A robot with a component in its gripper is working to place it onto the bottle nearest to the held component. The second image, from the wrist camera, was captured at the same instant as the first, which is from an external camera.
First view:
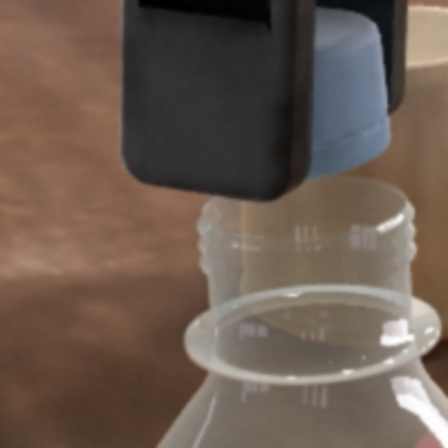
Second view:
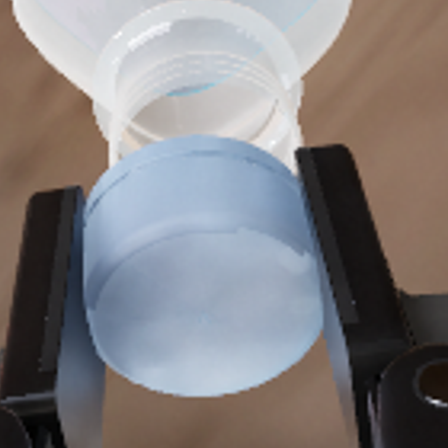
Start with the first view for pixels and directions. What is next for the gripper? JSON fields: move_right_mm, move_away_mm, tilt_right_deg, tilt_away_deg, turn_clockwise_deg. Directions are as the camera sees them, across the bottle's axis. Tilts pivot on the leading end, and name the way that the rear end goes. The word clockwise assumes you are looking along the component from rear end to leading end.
{"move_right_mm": 4.2, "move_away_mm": -5.1, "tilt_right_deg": 2, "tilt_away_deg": -1, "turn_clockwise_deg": 0}
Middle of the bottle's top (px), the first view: (305, 209)
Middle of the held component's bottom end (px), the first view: (267, 153)
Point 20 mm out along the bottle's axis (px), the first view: (295, 53)
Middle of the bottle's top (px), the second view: (206, 158)
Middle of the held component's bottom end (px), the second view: (195, 224)
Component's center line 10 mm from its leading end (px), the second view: (201, 280)
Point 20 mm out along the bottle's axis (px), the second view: (222, 261)
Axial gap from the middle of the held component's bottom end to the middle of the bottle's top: 6.0 mm
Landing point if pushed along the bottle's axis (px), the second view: (192, 195)
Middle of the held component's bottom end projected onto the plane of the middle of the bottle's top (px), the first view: (270, 199)
